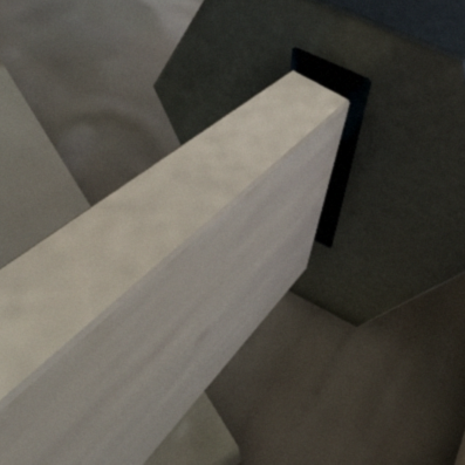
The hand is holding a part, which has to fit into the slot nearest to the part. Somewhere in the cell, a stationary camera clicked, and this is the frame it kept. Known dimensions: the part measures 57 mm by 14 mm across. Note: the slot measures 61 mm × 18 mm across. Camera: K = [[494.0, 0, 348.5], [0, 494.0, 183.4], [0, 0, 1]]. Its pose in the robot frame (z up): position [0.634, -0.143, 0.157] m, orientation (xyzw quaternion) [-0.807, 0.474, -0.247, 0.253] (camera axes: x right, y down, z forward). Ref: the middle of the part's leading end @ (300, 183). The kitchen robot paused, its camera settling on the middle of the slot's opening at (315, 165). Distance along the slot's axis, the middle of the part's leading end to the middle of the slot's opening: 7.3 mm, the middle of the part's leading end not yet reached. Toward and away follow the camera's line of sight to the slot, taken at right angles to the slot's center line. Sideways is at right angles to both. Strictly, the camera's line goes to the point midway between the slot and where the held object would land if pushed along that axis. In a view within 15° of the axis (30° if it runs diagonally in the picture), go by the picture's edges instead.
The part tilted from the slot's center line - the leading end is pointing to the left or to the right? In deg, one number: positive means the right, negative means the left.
+6.3
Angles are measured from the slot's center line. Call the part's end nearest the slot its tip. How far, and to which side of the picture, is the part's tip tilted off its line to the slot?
6.3° to the right
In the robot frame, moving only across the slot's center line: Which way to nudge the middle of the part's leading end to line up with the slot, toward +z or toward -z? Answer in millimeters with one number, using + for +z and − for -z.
0
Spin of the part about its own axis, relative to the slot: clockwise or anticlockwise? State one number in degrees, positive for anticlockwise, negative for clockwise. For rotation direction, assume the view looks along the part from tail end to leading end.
-0.8
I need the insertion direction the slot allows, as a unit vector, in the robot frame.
[1.00, 0.00, 0.00]
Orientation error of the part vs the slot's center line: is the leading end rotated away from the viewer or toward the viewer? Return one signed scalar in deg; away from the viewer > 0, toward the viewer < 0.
+3.2
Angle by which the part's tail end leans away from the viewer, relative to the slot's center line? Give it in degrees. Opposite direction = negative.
-3.2
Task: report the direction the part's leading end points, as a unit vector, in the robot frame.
[0.99, -0.09, -0.09]
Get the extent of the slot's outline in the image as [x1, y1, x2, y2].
[277, 45, 372, 248]
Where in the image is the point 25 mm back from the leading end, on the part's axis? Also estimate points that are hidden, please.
(231, 250)
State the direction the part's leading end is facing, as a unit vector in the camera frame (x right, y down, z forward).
[0.49, -0.54, 0.68]
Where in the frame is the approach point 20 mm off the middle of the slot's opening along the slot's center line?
(272, 221)
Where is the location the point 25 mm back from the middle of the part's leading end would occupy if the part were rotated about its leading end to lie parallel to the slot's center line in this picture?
(240, 262)
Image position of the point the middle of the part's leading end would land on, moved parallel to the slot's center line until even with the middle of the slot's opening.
(315, 164)
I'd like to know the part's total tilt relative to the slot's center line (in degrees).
7.1
